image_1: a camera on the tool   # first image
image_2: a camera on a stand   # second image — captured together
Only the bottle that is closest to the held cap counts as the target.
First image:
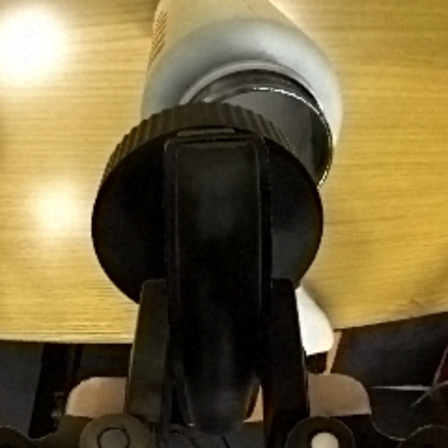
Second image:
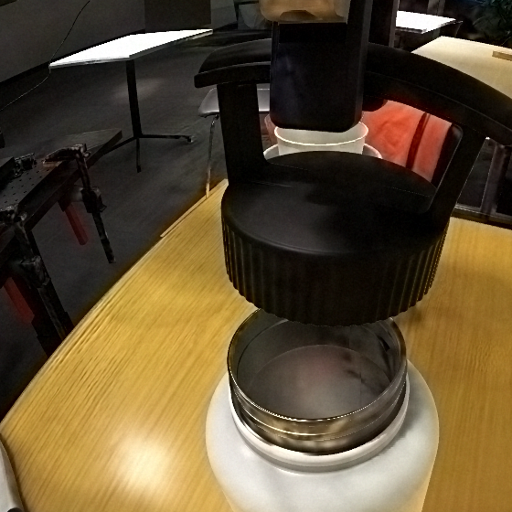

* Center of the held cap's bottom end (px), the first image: (204, 199)
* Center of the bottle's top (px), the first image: (257, 161)
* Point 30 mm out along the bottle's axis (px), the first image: (273, 208)
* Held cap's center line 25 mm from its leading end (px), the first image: (209, 243)
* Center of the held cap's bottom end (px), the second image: (331, 256)
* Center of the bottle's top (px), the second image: (315, 347)
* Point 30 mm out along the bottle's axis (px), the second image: (311, 270)
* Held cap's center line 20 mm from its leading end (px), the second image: (336, 201)
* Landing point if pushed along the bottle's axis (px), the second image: (331, 305)
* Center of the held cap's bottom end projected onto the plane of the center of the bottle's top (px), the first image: (200, 168)
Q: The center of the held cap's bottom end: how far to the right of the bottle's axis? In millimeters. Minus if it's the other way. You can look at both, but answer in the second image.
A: +6
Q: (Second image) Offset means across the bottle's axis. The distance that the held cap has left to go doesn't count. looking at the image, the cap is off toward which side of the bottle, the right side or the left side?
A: the right side
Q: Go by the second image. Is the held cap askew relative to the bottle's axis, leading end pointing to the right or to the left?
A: Left
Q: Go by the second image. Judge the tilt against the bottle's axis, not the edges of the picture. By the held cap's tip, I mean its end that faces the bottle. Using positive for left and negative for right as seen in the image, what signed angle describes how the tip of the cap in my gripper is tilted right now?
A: 4°
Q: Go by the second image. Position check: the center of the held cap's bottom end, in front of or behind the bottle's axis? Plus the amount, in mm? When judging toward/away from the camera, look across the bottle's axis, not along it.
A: Behind, 20 mm
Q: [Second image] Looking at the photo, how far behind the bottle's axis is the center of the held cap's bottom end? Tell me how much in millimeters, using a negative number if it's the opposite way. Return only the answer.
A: +20
